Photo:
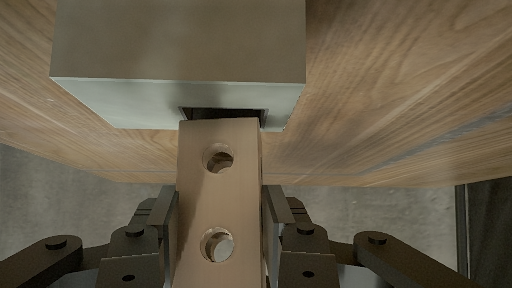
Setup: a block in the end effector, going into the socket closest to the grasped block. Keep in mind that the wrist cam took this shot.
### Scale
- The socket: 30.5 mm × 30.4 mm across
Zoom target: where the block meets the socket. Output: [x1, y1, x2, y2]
[80, 18, 350, 288]
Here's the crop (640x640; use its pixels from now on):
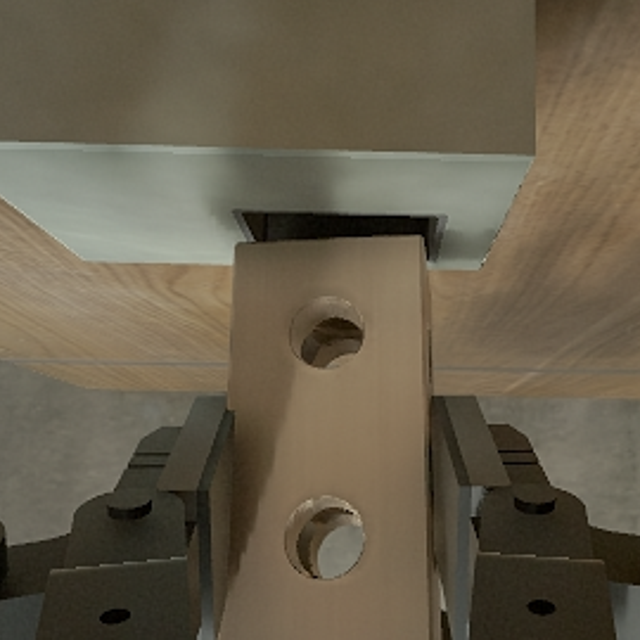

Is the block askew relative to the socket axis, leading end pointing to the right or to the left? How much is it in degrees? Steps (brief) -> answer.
Leading end at [340, 272]
50 mm back along its center line: [338, 577]
If it were straight, that would be at [331, 576]
The difference has a component of 7.1 px to the right
At about 6.41 px/mm, that's 7.1 / 6.41 = 1.1 mm
Its back end leans asin(1.1 / 50) = 1° that way, so its leading end points to the left
Final answer: Left, 1 degree

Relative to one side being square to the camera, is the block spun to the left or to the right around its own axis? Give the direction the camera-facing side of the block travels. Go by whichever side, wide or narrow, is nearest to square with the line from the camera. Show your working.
Across its leading end, its midline runs from [253, 275] to [427, 268]
Square to the camera, that would run from [251, 271] to [427, 272]
So it's rolled about 8° to the left
Final answer: Left

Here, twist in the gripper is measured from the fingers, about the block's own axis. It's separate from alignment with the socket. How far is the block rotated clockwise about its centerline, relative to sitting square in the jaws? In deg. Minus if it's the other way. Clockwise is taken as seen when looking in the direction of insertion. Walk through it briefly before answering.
Across its leading end, its midline runs from [253, 275] to [427, 268]
Square in the fingers, that would run from [251, 271] to [427, 272]
So it's rolled about 8° anticlockwise
Final answer: -8

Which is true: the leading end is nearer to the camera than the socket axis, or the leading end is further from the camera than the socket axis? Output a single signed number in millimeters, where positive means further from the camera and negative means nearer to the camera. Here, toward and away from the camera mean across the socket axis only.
+2.5

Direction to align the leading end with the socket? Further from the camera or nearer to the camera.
Nearer

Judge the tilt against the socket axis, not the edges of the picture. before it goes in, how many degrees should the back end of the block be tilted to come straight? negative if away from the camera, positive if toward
-10°

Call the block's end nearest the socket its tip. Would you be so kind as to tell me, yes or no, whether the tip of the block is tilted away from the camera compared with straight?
Yes

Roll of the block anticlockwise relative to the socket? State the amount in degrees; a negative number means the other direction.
+6
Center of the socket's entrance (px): [343, 238]
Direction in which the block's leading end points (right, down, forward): [-0.02, -0.94, 0.35]
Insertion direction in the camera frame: [0.01, -0.98, 0.19]
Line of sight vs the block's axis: 68 degrees
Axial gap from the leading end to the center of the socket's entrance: 5.3 mm
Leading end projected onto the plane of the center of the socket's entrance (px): [341, 242]
